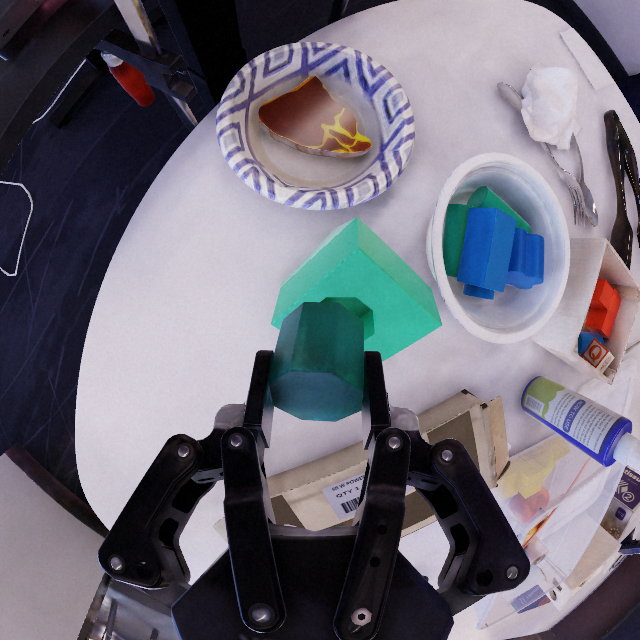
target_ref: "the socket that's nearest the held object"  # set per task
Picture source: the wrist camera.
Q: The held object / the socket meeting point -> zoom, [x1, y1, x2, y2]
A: [160, 160, 450, 450]
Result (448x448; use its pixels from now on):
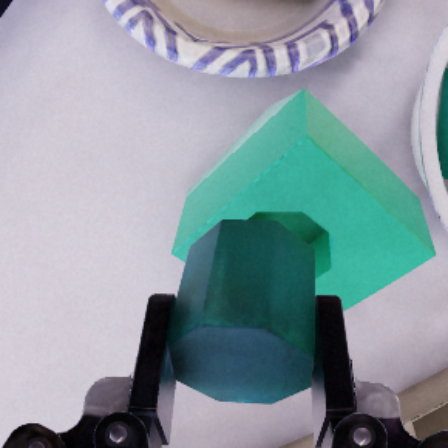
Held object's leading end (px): [252, 265]
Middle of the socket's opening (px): [280, 252]
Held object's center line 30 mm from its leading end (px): [243, 343]
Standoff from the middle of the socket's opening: 27.4 mm
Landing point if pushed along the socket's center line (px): [257, 211]

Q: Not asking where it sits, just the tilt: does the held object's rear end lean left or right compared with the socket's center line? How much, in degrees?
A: Left, 1.3°

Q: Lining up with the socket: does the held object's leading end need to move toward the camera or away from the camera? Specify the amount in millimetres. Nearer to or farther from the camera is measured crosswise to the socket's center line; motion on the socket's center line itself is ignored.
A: Away, 20.0 mm

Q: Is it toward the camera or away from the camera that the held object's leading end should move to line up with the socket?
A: Away
